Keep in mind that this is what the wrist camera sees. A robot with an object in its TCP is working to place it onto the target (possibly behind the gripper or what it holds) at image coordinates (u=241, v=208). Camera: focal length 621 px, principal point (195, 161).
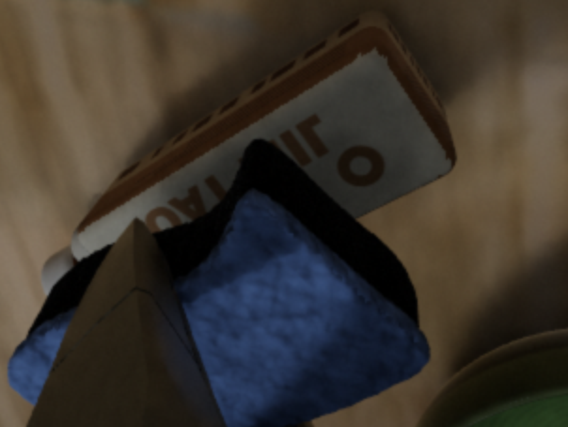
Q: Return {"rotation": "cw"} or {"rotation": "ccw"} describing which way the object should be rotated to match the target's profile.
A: {"rotation": "cw"}

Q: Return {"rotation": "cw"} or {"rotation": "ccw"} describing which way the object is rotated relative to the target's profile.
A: {"rotation": "ccw"}

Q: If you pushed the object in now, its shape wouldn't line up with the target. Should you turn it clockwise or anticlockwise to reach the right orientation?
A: Turn it clockwise.

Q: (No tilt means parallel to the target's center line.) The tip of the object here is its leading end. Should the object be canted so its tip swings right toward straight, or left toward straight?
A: Right

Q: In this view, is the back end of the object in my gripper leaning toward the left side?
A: No

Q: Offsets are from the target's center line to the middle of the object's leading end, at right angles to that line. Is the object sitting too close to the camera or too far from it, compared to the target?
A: Too far

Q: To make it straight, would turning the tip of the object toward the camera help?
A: Yes

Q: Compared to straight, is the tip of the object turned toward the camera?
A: No
